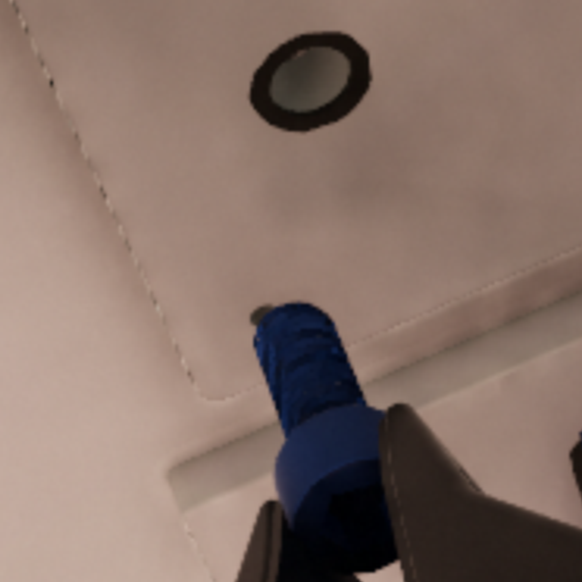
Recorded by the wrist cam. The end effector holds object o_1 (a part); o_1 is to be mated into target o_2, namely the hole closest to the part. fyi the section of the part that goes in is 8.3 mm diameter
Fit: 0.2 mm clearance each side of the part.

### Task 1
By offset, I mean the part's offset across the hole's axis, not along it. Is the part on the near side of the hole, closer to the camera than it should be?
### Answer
No
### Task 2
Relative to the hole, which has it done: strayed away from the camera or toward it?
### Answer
away
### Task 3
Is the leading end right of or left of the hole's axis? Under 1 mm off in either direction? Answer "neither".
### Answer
Left
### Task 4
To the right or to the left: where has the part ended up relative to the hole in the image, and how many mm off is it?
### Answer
To the left, 12.4 mm
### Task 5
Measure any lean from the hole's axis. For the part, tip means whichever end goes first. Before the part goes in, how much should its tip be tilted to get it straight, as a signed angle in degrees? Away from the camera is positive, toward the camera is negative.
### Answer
-10°
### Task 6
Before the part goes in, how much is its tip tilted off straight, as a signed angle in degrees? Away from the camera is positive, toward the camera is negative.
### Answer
+10°
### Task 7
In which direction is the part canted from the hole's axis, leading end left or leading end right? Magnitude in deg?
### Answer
Right, 1°
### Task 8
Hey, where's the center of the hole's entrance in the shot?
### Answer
(311, 82)
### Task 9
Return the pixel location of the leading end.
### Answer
(294, 335)
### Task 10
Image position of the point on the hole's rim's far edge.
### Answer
(324, 111)
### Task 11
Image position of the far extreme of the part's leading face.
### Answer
(309, 366)
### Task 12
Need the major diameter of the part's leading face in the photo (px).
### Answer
83 px
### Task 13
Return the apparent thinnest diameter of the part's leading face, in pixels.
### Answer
67 px
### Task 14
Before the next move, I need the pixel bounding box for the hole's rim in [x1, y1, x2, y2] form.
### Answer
[270, 46, 352, 116]
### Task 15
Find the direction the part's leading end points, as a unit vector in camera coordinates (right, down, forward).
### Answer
[-0.22, -0.44, 0.87]
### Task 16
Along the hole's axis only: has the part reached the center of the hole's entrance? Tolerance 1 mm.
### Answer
No
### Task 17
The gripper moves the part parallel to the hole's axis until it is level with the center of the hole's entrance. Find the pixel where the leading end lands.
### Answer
(242, 214)
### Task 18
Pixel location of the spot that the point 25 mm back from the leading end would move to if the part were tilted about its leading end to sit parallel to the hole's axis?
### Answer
(375, 523)
